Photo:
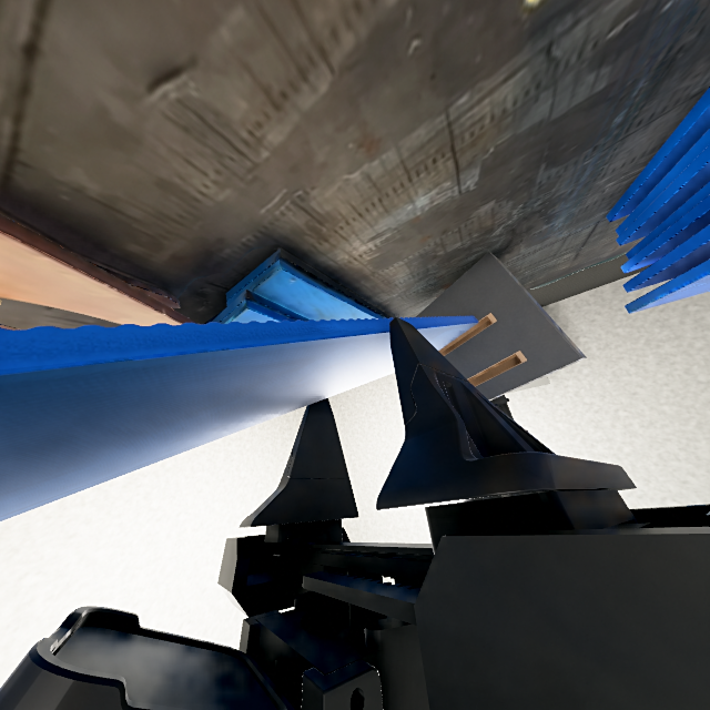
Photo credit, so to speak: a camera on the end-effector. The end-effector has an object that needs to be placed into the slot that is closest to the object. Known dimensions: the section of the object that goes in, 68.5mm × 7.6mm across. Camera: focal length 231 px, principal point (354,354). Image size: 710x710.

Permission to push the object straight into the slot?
Not yet. Swing the object's back end 8 deg up in the image and 7 deg away from the camera, pivoting on its leading end. Move the object 2 mm up in the image. Then push it straight in.

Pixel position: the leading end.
(446,340)

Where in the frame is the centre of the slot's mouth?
(459,340)

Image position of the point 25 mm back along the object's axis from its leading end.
(435,343)

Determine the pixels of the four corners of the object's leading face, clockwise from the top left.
(419,355), (473,315), (479,322), (422,361)

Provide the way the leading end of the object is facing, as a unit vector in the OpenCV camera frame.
[0.68, -0.15, 0.72]

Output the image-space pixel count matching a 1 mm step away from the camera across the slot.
0.9

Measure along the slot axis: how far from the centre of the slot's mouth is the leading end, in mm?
Hard to tell at this size: roughly 6 to 34 mm. A closer look would help.

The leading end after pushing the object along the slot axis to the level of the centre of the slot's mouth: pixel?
(459,342)

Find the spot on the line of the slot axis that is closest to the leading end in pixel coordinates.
(446,338)
